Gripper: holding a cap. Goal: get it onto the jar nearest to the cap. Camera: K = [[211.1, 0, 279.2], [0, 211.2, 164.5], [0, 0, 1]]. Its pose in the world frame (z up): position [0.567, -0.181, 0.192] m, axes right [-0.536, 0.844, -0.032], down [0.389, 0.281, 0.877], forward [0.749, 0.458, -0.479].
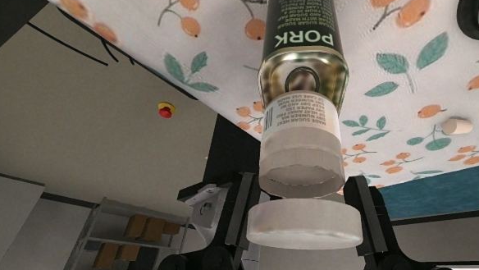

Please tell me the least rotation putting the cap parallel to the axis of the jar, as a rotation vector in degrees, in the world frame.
[0, -1, 0]
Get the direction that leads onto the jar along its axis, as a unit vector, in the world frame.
[0.00, 0.00, -1.00]
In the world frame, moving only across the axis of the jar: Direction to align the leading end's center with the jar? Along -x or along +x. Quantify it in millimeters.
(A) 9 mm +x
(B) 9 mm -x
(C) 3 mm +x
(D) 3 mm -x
C
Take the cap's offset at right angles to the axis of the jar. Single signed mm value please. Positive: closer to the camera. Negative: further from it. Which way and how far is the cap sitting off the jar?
3
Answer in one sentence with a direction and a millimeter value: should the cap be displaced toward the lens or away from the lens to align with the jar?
It should be displaced 3 mm away from the lens.
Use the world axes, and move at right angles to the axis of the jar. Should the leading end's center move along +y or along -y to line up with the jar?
+y
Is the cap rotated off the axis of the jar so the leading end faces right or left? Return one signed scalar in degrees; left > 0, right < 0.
-1
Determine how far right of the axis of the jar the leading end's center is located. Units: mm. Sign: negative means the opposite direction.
1
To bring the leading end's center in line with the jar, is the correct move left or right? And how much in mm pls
1 mm left
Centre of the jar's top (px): (300, 184)
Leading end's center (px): (302, 216)
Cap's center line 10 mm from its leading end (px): (302, 236)
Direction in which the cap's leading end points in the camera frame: [0.04, -0.88, 0.47]
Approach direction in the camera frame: [0.03, -0.88, 0.48]
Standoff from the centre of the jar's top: 19 mm
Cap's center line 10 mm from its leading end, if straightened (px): (303, 236)
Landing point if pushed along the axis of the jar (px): (302, 182)
